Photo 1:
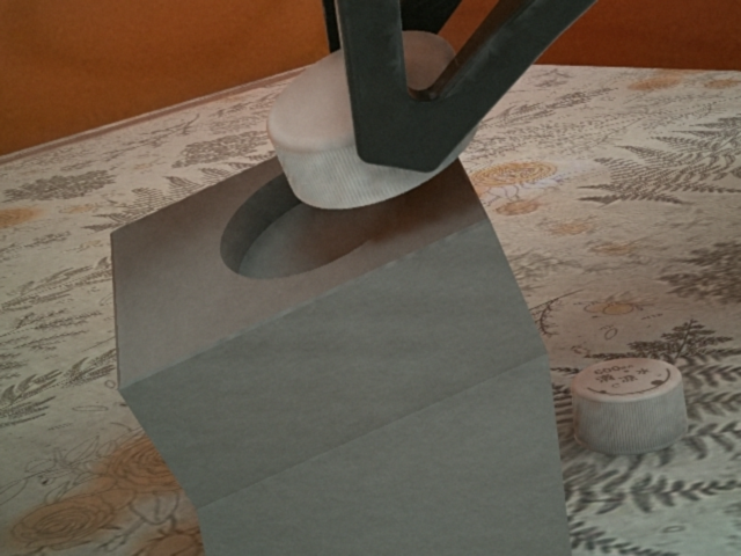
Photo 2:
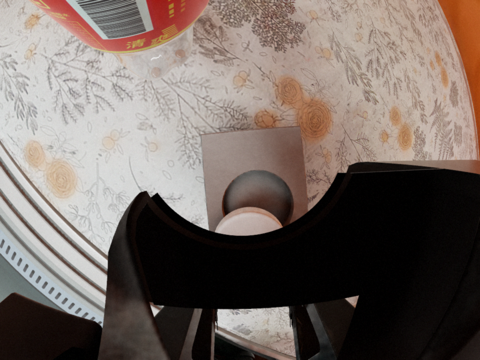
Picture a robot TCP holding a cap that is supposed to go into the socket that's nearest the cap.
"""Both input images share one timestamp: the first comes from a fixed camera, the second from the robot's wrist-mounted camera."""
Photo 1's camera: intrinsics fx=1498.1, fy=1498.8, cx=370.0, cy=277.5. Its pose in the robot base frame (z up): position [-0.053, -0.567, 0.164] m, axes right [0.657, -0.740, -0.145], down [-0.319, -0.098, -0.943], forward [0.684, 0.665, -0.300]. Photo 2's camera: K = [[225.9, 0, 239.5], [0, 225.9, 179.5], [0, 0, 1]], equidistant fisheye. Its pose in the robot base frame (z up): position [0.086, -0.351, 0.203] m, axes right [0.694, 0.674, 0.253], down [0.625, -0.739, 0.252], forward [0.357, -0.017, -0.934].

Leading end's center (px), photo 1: [385, 145]
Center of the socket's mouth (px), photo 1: [314, 210]
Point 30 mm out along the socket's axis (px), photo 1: [251, 87]
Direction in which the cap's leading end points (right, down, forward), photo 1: [0.38, 0.76, 0.53]
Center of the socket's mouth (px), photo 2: [258, 206]
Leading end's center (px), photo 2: [249, 242]
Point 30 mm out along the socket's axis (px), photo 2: [261, 213]
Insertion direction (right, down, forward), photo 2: [0.03, 0.00, 1.00]
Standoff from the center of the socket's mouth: 0.0101 m
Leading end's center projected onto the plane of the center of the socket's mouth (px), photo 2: [249, 237]
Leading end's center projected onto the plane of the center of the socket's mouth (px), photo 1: [404, 187]

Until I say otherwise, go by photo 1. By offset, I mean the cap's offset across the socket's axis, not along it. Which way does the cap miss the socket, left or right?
right

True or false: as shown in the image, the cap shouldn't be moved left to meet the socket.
False

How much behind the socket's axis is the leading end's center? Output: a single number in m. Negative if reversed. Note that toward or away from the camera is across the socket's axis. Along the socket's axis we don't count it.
-0.0077

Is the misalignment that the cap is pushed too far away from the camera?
No

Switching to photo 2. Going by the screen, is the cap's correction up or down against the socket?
The correction is up on the screen.

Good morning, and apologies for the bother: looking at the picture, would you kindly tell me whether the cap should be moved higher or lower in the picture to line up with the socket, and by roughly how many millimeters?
Higher, by 18.9 mm
